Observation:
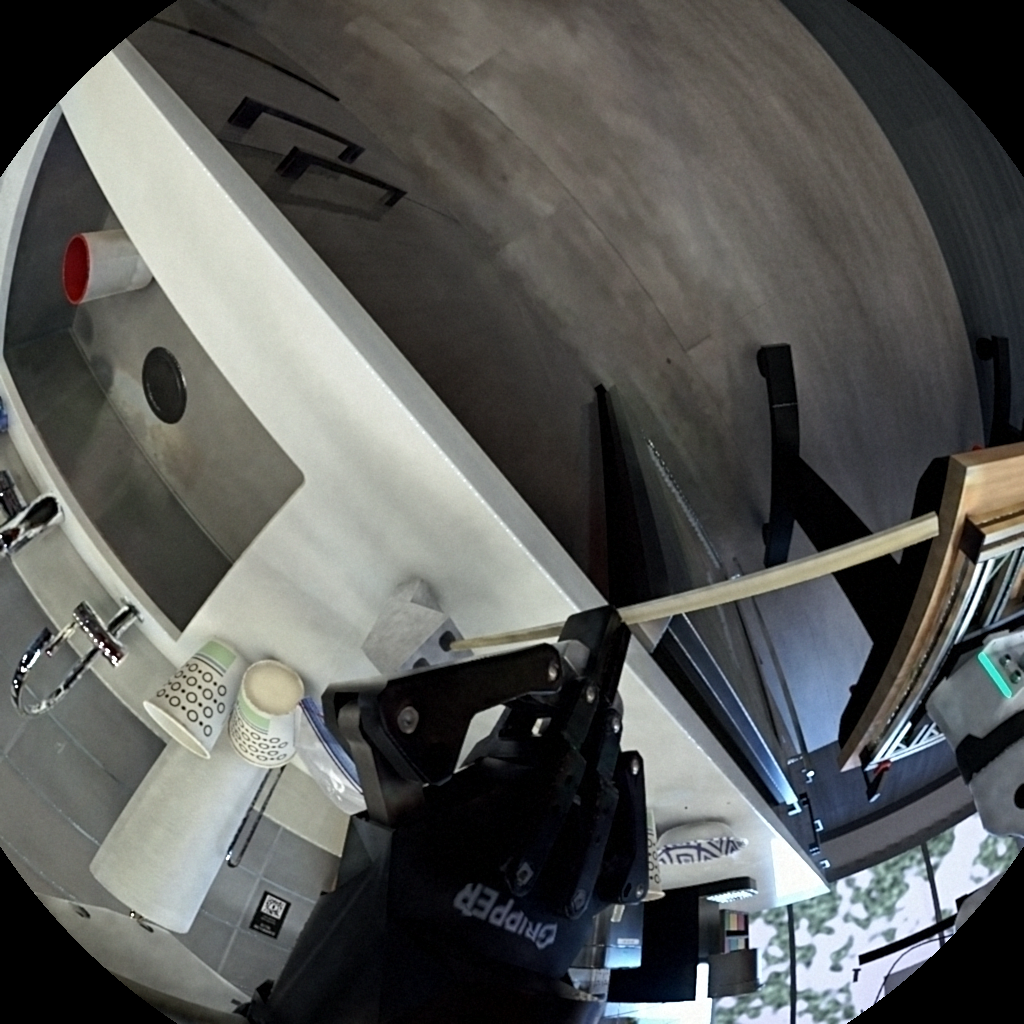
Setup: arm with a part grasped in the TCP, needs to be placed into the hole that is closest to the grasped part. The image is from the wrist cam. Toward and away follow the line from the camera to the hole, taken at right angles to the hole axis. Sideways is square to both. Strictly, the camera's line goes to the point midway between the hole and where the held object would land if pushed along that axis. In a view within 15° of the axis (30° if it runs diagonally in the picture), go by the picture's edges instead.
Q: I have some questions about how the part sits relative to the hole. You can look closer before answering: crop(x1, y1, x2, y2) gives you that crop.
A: crop(410, 600, 510, 700)
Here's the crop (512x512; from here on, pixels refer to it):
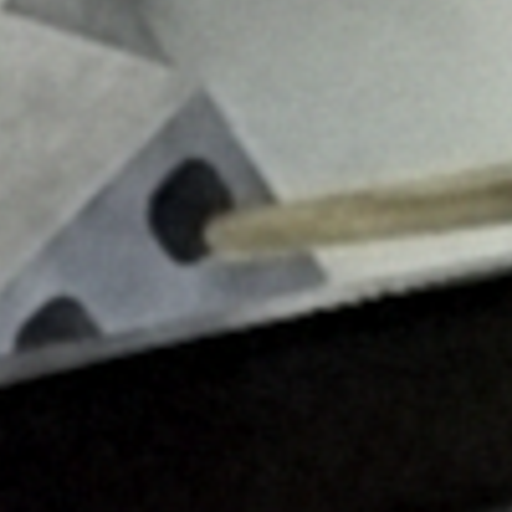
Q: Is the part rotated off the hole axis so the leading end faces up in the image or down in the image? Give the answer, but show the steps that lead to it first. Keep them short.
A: Leading end at (224, 237)
30 mm back along its center line: (421, 209)
If it were straight, that would be at (421, 313)
The difference has a component of 97.5 px up in the image
At about 10.39 px/mm, that's 97.5 / 10.39 = 9.4 mm
Its rear end leans asin(9.4 / 30) = 18° that way, so its leading end points down in the image
Answer: down
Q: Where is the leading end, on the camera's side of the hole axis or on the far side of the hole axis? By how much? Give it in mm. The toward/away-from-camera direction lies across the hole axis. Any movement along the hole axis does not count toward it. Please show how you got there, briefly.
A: Leading end at (224, 237), hole at (192, 211)
Gap along the axis ≈ 2.4 mm
Pushed straight in, it lands at (209, 231)
Its miss has a component of 23.9 px away from the camera
Scale that way ≈ 7.19 px/mm
Offset = 23.9 / 7.19 = 3.3 mm
Answer: 3.3 mm to the far side
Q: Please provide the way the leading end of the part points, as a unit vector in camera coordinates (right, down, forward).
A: [-0.72, 0.31, 0.62]
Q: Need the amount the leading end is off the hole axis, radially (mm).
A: 3.6
